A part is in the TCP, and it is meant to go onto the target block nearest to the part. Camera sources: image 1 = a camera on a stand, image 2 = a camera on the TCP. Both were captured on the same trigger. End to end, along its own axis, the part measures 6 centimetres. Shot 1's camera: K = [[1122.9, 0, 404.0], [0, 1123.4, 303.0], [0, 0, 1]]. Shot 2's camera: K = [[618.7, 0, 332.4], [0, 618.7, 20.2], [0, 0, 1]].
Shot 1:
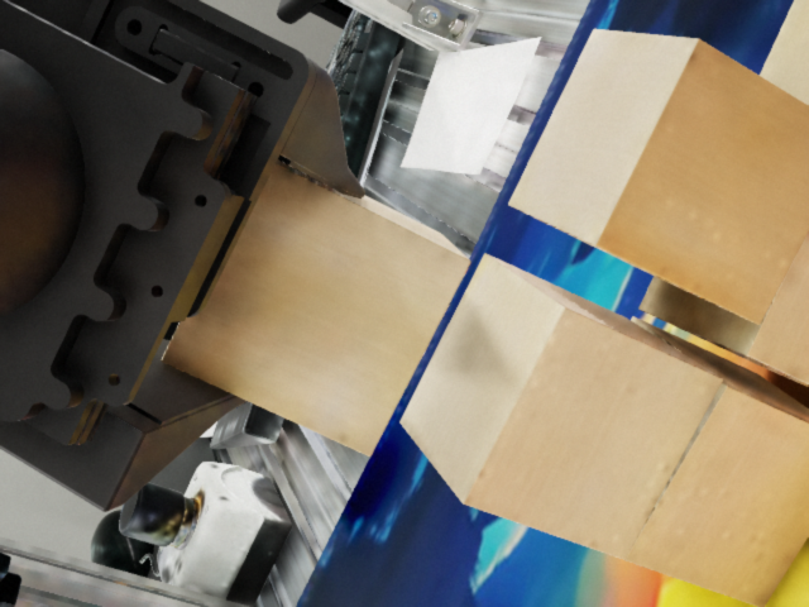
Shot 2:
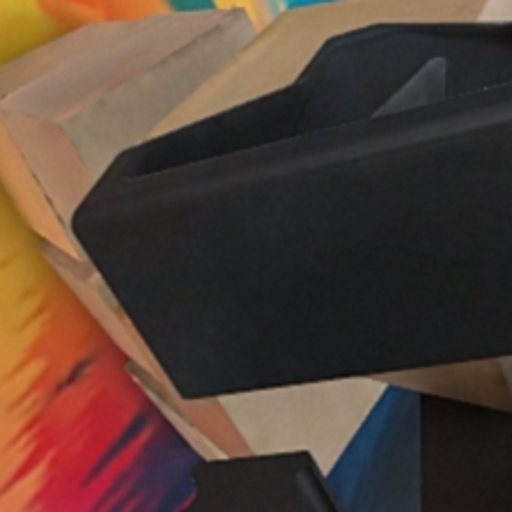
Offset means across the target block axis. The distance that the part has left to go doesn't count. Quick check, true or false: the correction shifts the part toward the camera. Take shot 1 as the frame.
True
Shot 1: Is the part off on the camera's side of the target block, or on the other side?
the other side
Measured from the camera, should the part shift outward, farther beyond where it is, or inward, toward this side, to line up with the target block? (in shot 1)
Inward
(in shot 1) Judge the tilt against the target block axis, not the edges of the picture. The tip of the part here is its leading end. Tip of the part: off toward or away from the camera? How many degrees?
Toward, 13.7°
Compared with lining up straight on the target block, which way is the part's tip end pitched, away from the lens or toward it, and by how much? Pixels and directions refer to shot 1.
Toward the lens, 13.7°
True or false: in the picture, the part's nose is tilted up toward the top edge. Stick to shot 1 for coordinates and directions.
False
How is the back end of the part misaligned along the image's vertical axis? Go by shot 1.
Tilted up
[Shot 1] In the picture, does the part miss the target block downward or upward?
It misses upward in the picture.
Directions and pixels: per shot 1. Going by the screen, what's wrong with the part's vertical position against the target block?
It's high
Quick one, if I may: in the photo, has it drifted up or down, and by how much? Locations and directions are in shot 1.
Up, 1.7 mm
